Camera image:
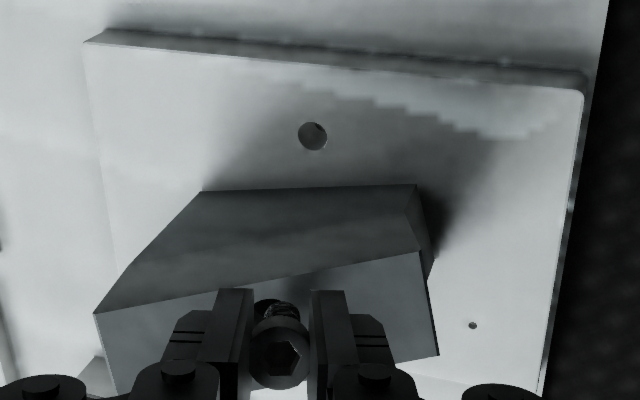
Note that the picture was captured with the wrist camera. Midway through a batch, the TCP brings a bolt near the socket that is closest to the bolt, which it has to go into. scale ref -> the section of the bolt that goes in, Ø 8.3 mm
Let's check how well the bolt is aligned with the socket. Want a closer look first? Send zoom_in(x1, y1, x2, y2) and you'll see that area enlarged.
zoom_in(240, 260, 380, 400)
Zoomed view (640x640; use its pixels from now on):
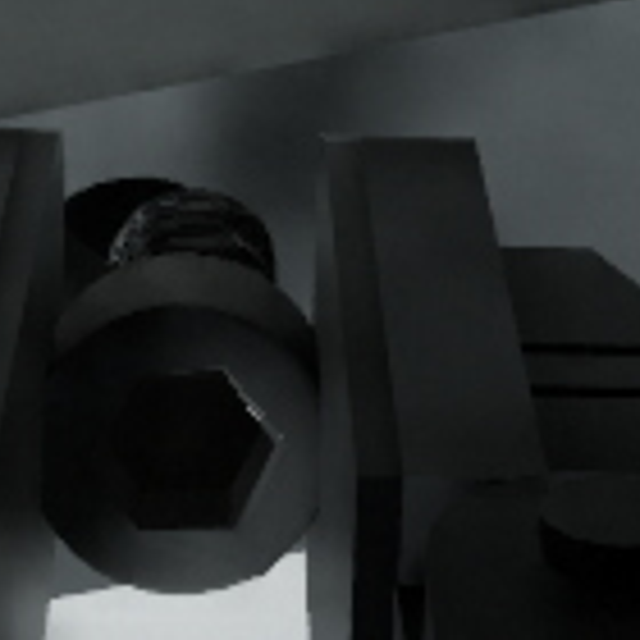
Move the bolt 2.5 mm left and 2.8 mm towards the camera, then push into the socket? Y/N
No. That move goes the wrong way. Tilt the bolt's back end 6 degrees away from the camera, pivoting on its leading end. Shift the bolt 2.5 mm left and 2.8 mm away from the camera. Then push it straight in.
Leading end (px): (193, 267)
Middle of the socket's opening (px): (139, 287)
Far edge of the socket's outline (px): (126, 396)
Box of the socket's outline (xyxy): [23, 177, 255, 395]
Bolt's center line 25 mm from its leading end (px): (181, 427)
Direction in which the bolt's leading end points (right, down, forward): [-0.03, -0.12, 0.99]
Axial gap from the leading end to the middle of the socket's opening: 3.4 mm
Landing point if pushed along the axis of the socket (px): (195, 242)
